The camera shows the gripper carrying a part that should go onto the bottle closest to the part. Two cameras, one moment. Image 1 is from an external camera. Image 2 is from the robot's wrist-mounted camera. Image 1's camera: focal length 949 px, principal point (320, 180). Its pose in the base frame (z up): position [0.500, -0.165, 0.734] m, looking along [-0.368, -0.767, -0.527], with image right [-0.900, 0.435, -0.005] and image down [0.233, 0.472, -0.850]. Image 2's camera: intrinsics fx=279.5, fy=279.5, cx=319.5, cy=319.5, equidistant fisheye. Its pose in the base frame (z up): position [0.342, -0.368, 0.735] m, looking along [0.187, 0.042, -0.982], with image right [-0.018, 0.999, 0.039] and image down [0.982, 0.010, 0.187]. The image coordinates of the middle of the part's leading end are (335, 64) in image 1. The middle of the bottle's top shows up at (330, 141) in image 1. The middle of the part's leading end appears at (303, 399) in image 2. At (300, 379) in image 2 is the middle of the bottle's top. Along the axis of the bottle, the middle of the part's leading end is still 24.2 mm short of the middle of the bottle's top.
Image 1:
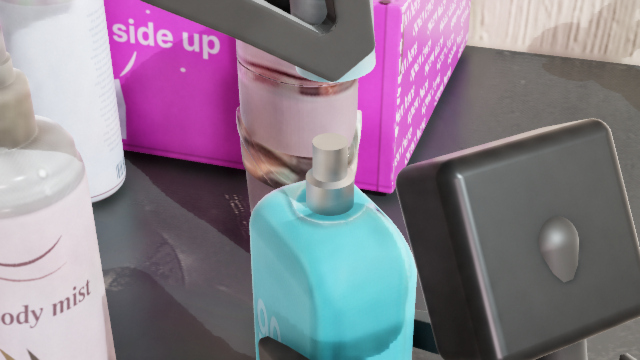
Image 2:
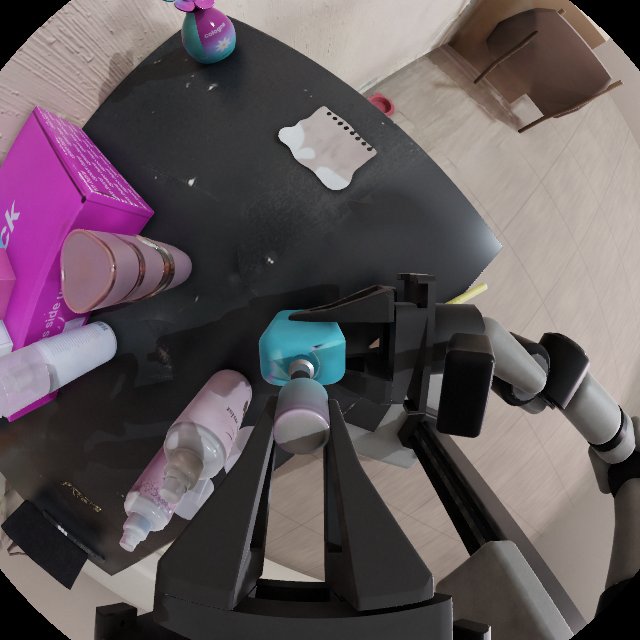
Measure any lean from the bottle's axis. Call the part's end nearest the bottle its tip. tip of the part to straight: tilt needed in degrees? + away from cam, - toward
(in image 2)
+4°
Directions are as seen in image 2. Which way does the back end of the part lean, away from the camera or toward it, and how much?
Away from the camera, 4 degrees.
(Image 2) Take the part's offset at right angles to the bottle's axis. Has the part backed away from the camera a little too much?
No
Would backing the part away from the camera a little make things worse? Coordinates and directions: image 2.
No
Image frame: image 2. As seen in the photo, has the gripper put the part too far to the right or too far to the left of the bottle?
It has put it too far to the right.
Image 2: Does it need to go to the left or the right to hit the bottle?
left
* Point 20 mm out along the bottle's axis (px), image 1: (330, 76)
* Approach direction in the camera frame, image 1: [0.01, 0.85, 0.53]
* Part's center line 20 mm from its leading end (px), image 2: (301, 427)
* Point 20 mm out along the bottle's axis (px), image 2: (299, 396)
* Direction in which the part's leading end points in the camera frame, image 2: [-0.02, -0.25, 0.97]
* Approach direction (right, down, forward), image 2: [-0.04, -0.19, 0.98]
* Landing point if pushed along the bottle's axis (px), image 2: (303, 378)
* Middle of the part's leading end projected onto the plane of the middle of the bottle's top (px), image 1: (335, 143)
